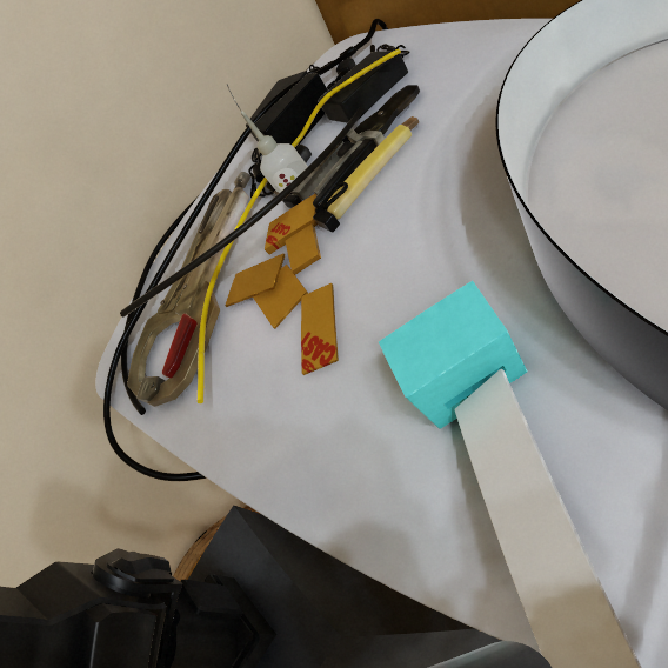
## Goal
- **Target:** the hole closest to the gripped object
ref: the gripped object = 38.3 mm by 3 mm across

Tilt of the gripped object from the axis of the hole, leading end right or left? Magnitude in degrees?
right, 8°
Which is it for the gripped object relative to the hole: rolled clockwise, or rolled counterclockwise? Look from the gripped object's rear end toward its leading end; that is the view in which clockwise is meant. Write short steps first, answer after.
Across its leading end, its midline runs from (455, 409) to (502, 369)
Matched to the hole, that would run from (450, 404) to (507, 374)
So it's rolled about 17° counterclockwise
So: counterclockwise
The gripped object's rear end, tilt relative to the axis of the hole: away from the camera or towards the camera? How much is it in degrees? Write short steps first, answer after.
If it were straight, the gripped object would be seen about 60° from end-on
It's seen about 44° from end-on
Its rear end leans 60 - 44 = 16° towards the camera, so its leading end points away from the camera
So: towards, 16°
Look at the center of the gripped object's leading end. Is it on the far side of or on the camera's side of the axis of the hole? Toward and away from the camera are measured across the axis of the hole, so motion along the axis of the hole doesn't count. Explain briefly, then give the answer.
Leading end at (478, 389), hole at (475, 387)
Gap along the axis ≈ 5.8 mm
Pushed straight in, it lands at (474, 382)
Its miss has a component of 4.9 px towards the camera
Scale that way ≈ 0.86 px/mm
Offset = 4.9 / 0.86 = 5.7 mm
So: camera's side
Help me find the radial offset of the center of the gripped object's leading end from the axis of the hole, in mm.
5.8 mm
